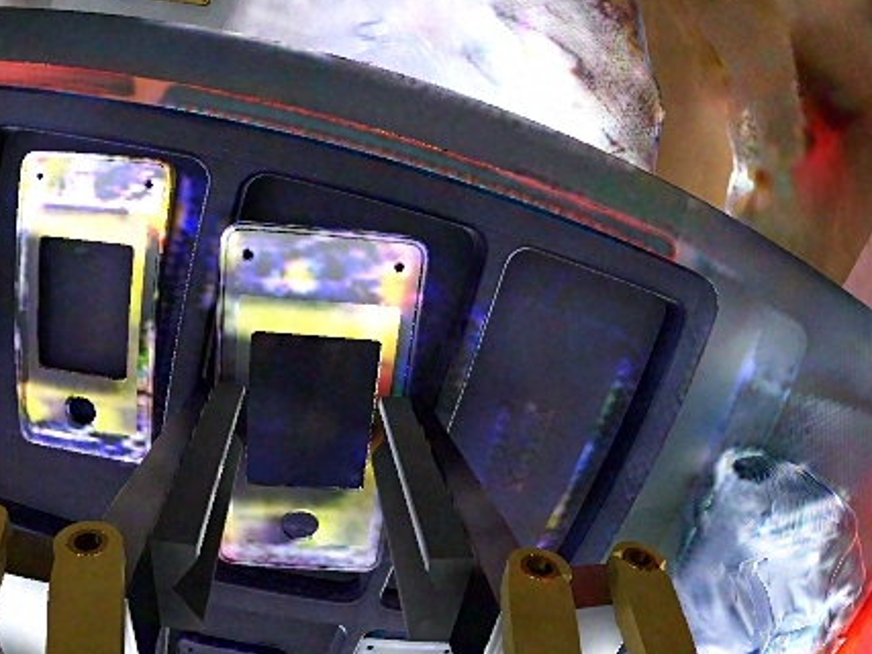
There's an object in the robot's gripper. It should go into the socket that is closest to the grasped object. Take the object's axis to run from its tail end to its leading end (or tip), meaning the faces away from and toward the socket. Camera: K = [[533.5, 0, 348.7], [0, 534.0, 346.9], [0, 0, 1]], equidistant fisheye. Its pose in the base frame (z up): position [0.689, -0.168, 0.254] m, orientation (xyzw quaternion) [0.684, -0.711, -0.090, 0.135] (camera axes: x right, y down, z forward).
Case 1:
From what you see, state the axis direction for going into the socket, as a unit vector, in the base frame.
[0.00, 0.00, -1.00]
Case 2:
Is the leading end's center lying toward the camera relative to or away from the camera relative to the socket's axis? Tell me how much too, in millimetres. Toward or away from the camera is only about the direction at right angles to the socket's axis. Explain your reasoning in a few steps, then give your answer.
Leading end at (309, 414), socket at (309, 429)
Gap along the axis ≈ 18.5 mm
Pushed straight in, it lands at (309, 388)
Its miss has a component of 40.4 px toward the camera
Scale that way ≈ 2.85 px/mm
Offset = 40.4 / 2.85 = 14.2 mm
So: 14.2 mm toward
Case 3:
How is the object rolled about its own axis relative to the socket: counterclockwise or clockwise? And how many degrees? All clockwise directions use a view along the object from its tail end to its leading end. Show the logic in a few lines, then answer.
Across its leading end, its midline runs from (217, 406) to (400, 420)
Matched to the socket, that would run from (219, 392) to (397, 433)
So it's rolled about 9° counterclockwise
So: 9° counterclockwise
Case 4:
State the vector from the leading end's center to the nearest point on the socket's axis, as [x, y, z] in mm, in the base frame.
[-14.1, 0.9, 0.0]
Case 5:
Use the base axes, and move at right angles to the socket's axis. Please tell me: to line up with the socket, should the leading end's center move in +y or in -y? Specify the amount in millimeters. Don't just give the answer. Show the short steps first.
Move right ≈ -0.2 mm, along [-0.06, -1.00, 0.00]
Move away from the camera ≈ 14.2 mm, along [-1.00, 0.06, 0.00]
y: -0.2 × -1.0 + 14.2 × 0.06 = 1.1 mm
So: 1.1 mm +y
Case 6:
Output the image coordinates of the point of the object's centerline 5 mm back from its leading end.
(309, 422)
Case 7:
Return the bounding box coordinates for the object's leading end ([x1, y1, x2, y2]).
[219, 218, 426, 560]
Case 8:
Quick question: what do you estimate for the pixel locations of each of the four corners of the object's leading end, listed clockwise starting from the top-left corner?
(225, 218), (426, 237), (377, 560), (219, 550)
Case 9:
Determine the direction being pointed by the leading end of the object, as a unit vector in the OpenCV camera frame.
[-0.06, -0.30, 0.95]
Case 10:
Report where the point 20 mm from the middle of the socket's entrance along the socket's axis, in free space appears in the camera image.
(309, 460)
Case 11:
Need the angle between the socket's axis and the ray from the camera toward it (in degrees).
27
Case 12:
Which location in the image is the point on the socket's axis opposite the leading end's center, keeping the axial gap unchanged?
(309, 458)
